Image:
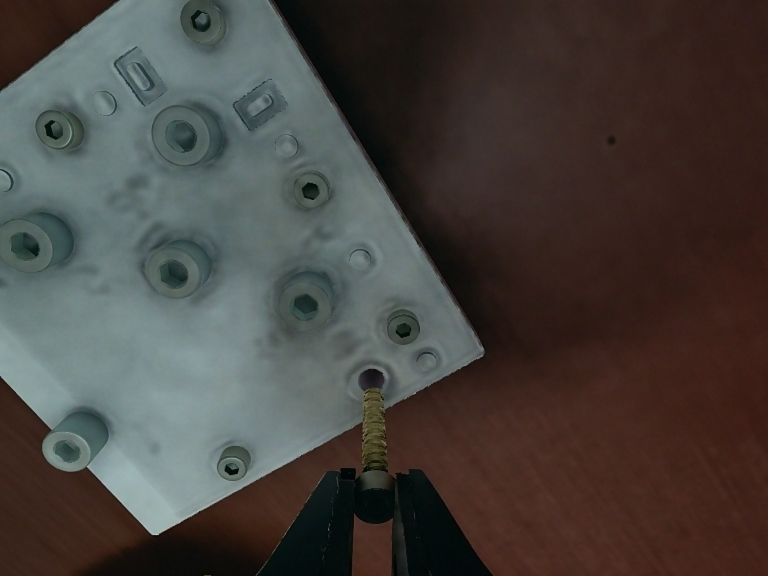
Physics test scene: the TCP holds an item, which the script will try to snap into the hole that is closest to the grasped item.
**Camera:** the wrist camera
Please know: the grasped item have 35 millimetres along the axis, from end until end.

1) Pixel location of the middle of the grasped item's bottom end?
[373, 393]
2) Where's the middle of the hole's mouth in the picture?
[371, 380]
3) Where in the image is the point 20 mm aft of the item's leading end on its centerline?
[374, 450]
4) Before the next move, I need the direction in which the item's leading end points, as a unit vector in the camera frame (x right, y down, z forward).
[-0.03, -0.38, 0.93]
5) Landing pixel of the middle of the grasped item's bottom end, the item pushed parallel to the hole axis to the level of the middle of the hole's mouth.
[373, 369]
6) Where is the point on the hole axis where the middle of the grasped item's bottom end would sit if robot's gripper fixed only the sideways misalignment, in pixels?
[371, 405]
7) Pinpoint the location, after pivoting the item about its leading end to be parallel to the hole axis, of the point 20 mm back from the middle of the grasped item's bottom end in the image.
[372, 444]
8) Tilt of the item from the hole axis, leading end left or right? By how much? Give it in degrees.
1.3° left
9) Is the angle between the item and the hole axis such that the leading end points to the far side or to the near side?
near side
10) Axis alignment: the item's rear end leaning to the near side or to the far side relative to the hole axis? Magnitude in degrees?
3.7° to the far side
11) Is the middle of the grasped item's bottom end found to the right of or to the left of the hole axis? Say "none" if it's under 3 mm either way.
none
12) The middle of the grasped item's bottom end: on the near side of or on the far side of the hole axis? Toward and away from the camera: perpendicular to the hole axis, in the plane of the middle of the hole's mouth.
near side
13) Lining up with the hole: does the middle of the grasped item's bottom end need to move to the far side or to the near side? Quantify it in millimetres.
3.2 mm to the far side
